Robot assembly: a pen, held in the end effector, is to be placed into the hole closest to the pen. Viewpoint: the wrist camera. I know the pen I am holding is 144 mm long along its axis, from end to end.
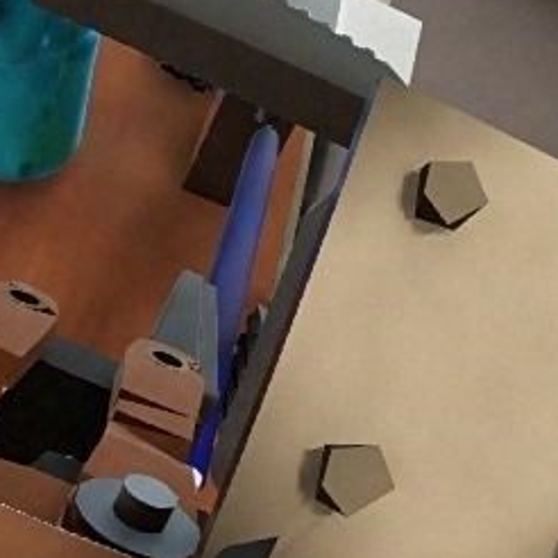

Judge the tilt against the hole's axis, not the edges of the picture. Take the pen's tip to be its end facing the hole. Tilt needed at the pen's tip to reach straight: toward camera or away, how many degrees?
Toward, 12.0°
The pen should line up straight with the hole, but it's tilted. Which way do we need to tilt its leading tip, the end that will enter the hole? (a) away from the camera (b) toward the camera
b
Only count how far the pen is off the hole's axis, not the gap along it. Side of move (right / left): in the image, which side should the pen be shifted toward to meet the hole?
Left
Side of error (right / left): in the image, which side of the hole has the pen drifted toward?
Right
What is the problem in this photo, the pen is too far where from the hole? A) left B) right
B
